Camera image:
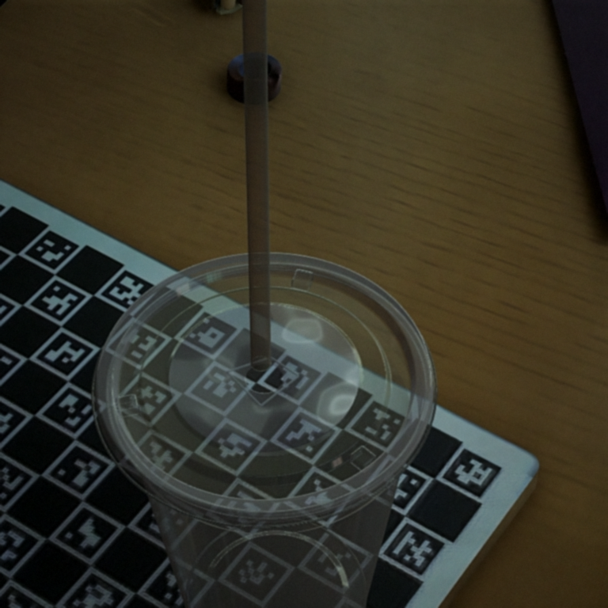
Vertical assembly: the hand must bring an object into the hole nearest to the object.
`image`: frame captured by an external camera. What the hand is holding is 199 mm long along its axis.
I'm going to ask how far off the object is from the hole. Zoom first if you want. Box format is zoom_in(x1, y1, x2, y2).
zoom_in(200, 300, 340, 440)
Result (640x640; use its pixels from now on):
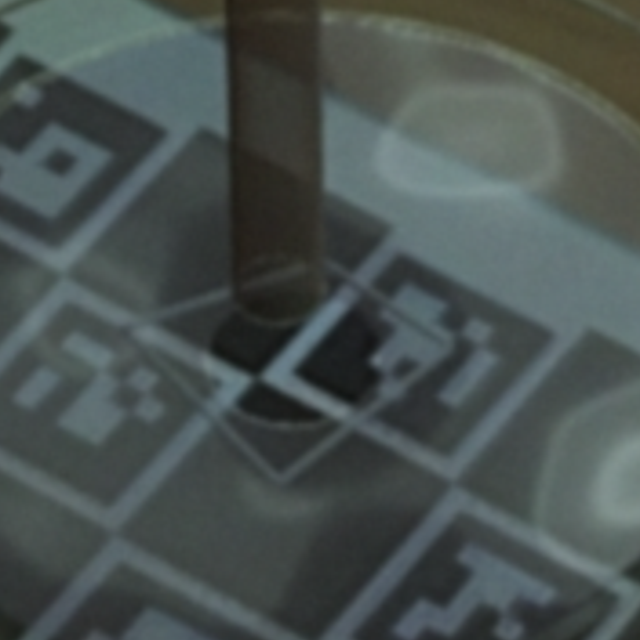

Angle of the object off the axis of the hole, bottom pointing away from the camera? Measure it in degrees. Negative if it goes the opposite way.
-1

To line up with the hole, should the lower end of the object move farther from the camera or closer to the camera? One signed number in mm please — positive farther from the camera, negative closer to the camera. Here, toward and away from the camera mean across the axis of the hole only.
0

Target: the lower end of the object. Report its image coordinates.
(278, 292)

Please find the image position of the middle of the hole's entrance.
(276, 362)

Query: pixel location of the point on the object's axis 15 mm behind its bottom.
(275, 132)

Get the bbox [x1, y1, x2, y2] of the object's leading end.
[231, 256, 326, 327]

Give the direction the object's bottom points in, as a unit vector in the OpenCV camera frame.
[-0.01, 0.69, 0.73]

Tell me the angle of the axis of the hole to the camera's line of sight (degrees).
40

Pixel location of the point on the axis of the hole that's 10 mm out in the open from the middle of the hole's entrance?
(275, 261)

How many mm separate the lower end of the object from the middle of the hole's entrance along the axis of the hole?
8 mm

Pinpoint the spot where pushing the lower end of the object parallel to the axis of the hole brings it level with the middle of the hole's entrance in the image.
(279, 368)

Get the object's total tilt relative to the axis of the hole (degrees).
1
